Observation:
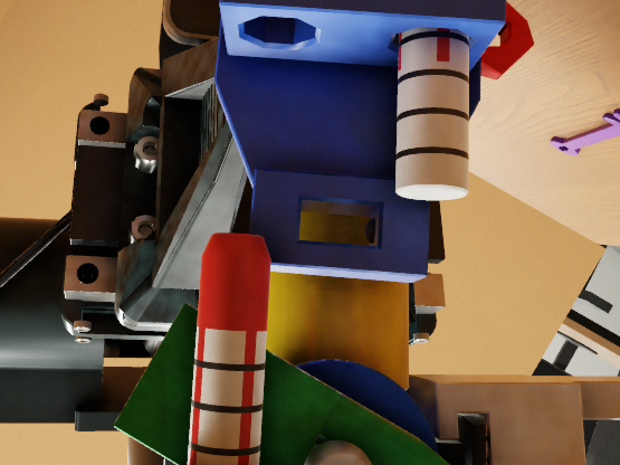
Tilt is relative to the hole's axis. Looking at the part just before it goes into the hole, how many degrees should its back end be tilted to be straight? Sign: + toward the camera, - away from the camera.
+3.9°
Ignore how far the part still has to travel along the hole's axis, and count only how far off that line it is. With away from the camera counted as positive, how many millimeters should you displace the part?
-2.9 mm
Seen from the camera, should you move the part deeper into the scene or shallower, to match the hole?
Shallower
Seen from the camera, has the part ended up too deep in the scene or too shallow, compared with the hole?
Too deep
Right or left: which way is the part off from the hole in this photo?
It's off to the left.
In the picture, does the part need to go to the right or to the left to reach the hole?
It needs to go to the right.
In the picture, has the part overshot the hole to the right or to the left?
It has overshot to the left.
